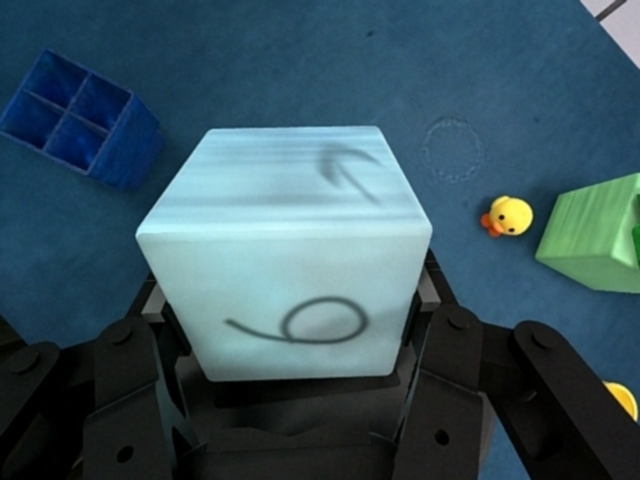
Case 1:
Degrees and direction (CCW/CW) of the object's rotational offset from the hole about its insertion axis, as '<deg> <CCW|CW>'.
5 CW
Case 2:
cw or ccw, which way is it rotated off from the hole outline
cw
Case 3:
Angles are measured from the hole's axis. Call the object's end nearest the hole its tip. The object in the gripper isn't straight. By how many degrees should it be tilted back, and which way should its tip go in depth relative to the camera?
10°, tip toward the camera
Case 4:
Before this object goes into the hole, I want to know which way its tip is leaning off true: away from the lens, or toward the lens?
Away from the lens
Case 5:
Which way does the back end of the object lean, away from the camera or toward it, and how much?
Toward the camera, 10 degrees.
